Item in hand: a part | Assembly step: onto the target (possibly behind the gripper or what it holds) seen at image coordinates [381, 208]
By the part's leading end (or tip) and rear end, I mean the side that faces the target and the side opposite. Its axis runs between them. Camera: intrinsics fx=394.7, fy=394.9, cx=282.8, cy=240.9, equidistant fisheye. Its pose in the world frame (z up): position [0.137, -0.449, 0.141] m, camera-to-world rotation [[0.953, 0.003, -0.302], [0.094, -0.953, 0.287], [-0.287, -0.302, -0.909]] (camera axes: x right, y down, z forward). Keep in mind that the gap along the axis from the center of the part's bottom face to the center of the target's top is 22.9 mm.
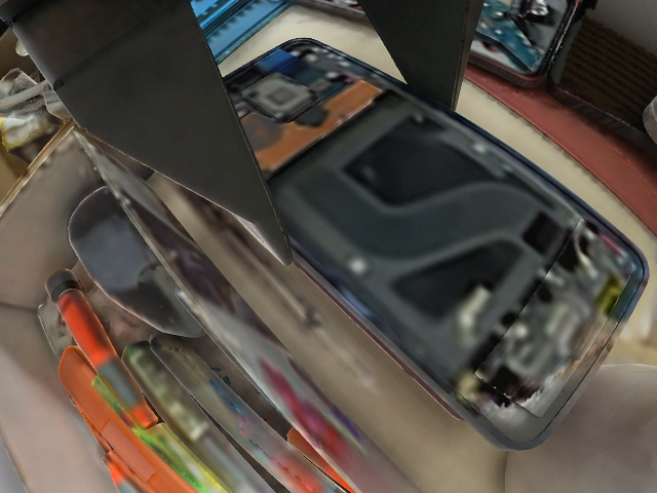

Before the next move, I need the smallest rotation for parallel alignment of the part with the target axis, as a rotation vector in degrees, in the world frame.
[13, -6, 0]

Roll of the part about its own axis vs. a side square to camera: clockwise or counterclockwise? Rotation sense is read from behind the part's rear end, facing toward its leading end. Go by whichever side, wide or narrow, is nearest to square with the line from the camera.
Clockwise

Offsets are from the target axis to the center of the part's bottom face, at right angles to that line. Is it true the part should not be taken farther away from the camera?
No

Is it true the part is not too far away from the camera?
Yes

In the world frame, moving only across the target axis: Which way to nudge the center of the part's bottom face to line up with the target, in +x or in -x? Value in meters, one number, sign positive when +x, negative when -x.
-0.0040

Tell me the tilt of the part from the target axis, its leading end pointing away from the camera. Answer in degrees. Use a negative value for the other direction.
-12

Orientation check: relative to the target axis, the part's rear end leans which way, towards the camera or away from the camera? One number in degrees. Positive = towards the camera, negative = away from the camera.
-12

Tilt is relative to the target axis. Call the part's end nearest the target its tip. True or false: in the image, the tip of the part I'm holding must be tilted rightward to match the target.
True

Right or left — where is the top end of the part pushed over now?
It is pushed over to the right.

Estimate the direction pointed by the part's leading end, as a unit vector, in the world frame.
[-0.11, -0.22, -0.97]

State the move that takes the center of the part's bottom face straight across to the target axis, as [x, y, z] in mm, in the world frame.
[-4.0, 3.4, 0.0]

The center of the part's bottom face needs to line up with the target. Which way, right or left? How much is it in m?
Left, 0.0036 m
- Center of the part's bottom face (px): [389, 189]
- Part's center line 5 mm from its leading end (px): [390, 179]
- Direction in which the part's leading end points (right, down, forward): [0.15, 0.50, 0.85]
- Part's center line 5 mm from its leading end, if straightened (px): [388, 182]
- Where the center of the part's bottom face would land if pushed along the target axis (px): [392, 217]
